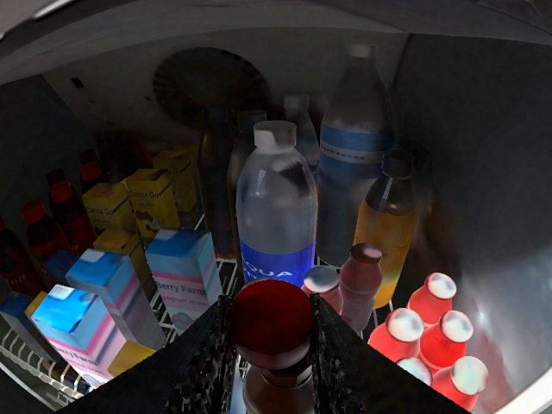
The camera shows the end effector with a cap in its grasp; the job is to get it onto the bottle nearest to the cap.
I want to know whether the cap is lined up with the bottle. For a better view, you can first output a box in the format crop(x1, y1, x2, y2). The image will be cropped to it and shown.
crop(180, 234, 360, 414)
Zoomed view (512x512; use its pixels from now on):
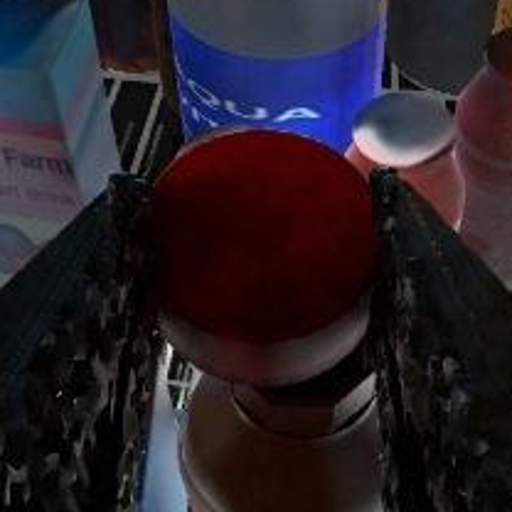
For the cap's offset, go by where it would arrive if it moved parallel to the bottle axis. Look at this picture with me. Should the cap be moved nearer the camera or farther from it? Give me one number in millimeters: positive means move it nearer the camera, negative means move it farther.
-5 mm
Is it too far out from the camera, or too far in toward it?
Too far in toward the camera, 5 mm.
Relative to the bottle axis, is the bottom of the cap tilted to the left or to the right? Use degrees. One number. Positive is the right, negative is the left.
0
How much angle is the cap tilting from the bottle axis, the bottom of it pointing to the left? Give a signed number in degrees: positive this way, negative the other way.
0
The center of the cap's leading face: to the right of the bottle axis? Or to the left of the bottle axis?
left
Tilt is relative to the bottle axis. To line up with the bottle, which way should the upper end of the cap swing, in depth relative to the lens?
Away from the lens
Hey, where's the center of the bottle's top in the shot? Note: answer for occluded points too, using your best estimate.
[303, 343]
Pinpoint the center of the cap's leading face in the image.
[263, 277]
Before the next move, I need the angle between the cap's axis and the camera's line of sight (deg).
22°
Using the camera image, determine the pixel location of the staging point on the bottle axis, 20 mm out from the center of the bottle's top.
[305, 277]
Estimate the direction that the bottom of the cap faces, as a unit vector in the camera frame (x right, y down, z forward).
[0.01, 0.74, 0.68]
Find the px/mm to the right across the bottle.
6.2
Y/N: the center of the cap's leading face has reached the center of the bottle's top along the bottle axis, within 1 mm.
no
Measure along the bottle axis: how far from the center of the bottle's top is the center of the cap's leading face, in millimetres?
28 mm
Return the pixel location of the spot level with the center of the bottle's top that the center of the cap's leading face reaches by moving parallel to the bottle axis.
[267, 371]
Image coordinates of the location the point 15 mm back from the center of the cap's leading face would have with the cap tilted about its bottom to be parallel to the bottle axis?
[260, 208]
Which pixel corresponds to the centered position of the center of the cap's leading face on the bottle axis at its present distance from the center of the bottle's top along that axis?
[306, 246]
